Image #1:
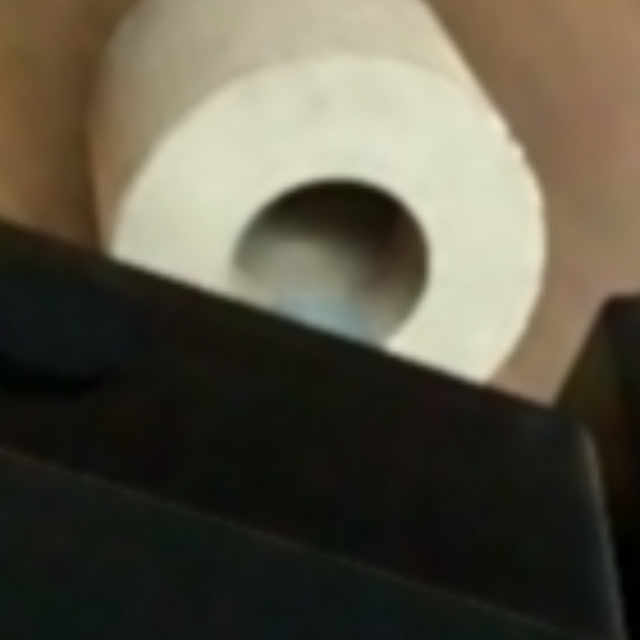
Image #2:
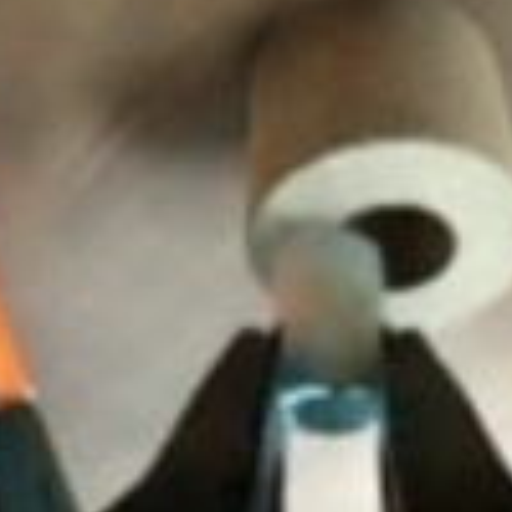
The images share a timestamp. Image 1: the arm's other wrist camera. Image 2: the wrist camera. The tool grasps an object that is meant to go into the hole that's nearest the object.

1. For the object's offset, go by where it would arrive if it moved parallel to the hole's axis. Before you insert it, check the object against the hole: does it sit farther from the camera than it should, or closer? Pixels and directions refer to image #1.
Farther

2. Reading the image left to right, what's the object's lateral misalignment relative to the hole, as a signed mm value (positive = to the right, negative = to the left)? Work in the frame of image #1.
-4.4 mm
